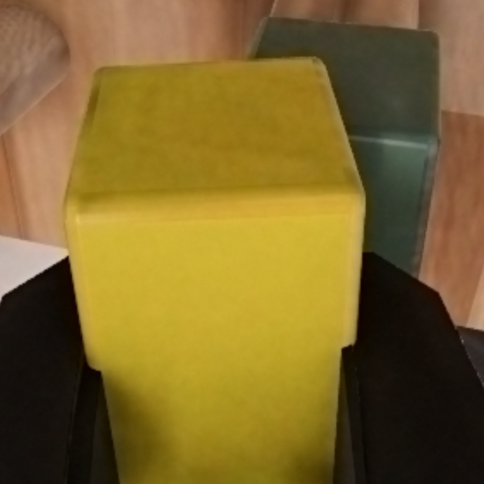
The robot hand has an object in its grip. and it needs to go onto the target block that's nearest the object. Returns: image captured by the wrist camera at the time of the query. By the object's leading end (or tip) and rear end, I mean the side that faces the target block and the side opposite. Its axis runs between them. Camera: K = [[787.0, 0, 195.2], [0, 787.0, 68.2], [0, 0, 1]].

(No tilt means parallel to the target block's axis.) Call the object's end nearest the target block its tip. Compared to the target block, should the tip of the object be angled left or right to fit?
Right.
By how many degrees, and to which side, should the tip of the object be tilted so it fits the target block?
13.8° to the right
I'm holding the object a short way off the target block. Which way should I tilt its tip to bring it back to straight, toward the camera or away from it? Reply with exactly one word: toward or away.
toward
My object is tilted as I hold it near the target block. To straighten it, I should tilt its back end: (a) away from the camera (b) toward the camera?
a
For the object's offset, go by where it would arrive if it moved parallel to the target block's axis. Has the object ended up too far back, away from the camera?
Yes
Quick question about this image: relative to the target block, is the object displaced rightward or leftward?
It's displaced leftward.
